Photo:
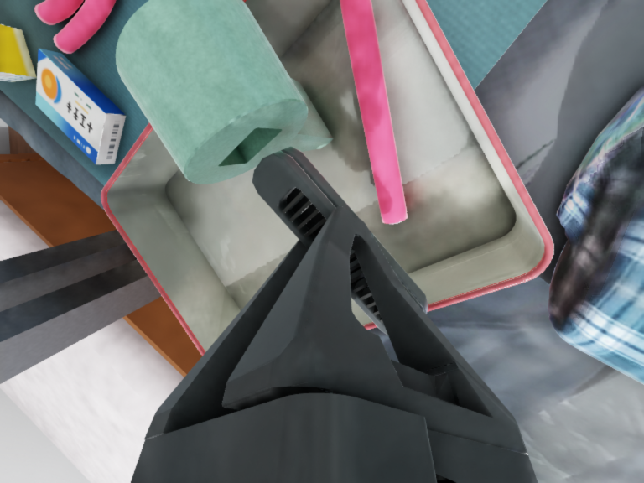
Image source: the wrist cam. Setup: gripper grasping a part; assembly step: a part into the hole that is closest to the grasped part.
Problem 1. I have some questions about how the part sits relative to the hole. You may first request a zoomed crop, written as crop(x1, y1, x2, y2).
crop(130, 20, 450, 340)
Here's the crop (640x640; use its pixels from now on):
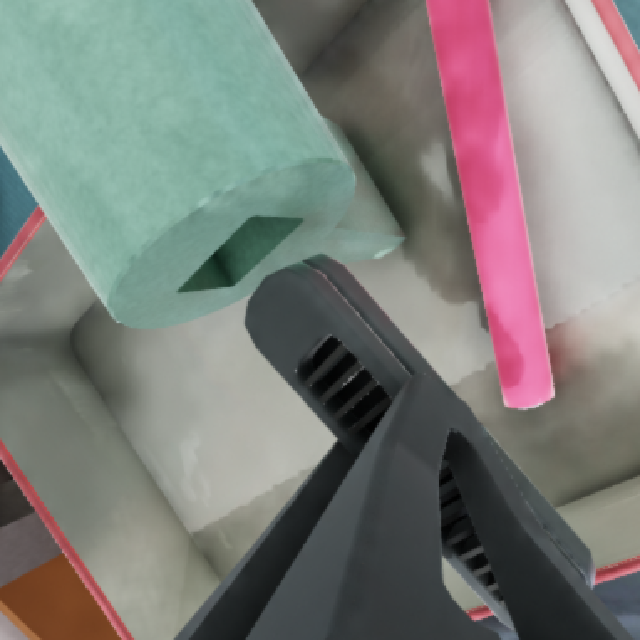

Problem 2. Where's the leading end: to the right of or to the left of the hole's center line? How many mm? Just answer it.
3.5 mm right

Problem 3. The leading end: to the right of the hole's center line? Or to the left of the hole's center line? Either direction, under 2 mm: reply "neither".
right

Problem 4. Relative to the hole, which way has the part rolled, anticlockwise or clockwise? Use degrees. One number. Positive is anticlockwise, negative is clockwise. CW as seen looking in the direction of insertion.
+8

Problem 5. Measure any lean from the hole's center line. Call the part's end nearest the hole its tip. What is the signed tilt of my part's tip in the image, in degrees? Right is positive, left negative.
-10°

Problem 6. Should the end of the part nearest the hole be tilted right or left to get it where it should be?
right

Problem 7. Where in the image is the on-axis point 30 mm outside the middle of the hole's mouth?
(317, 377)

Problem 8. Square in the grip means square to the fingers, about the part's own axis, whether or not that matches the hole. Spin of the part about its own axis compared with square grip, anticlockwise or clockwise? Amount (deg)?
4° anticlockwise

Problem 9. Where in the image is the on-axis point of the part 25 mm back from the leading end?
(357, 372)

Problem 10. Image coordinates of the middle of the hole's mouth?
(241, 255)

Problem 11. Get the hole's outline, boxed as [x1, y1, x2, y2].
[173, 215, 306, 293]

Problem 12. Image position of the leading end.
(276, 280)

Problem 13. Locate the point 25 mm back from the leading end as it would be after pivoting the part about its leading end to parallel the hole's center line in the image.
(341, 384)

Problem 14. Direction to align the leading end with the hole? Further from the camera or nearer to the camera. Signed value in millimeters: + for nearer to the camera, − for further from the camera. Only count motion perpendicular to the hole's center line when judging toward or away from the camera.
-4.6

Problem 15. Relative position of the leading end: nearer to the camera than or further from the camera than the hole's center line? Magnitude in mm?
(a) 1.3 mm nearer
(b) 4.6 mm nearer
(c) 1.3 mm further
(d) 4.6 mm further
b

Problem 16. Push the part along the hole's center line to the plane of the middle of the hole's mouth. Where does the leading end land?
(251, 239)

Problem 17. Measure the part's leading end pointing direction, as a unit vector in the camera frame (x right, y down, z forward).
[-0.66, -0.75, -0.09]
